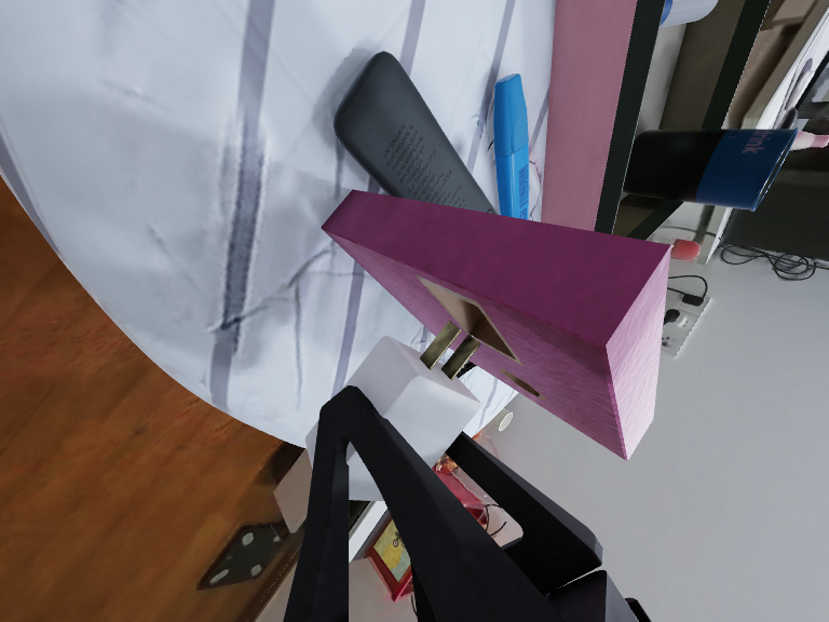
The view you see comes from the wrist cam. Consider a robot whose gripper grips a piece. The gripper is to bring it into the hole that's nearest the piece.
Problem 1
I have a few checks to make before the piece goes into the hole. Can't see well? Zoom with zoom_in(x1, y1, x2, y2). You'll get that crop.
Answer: zoom_in(320, 230, 700, 610)
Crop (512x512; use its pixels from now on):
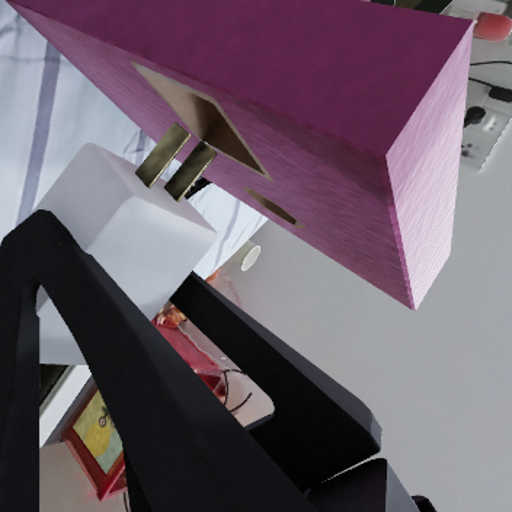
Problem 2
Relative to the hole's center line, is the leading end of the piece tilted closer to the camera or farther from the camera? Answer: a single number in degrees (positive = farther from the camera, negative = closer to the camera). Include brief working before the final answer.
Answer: If it were straight, the piece would be seen about 81° from end-on
It's seen about 92° from end-on
Its tail end leans 92 - 81 = 11° farther from the camera, so its leading end points closer to the camera
=> -11
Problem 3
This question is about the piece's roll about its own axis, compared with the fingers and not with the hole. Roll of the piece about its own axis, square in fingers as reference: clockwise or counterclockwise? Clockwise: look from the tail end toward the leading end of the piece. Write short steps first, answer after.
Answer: Across its leading end, its midline runs from [189, 131] to [204, 144]
Square in the fingers, that would run from [188, 130] to [206, 145]
So it's rolled about 14° counterclockwise
=> Counterclockwise
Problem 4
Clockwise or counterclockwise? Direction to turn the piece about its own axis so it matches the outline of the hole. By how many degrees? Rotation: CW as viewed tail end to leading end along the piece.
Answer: Clockwise, 5°
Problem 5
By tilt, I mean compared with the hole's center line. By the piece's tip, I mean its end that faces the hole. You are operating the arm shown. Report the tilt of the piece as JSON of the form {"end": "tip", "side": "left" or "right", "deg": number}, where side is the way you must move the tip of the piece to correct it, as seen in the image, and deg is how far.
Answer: {"end": "tip", "side": "left", "deg": 2}
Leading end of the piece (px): [196, 137]
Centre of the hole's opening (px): [206, 125]
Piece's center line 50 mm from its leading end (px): [80, 284]
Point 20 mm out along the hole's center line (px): [161, 187]
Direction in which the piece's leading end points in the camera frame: [0.61, -0.79, -0.09]
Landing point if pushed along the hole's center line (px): [207, 123]
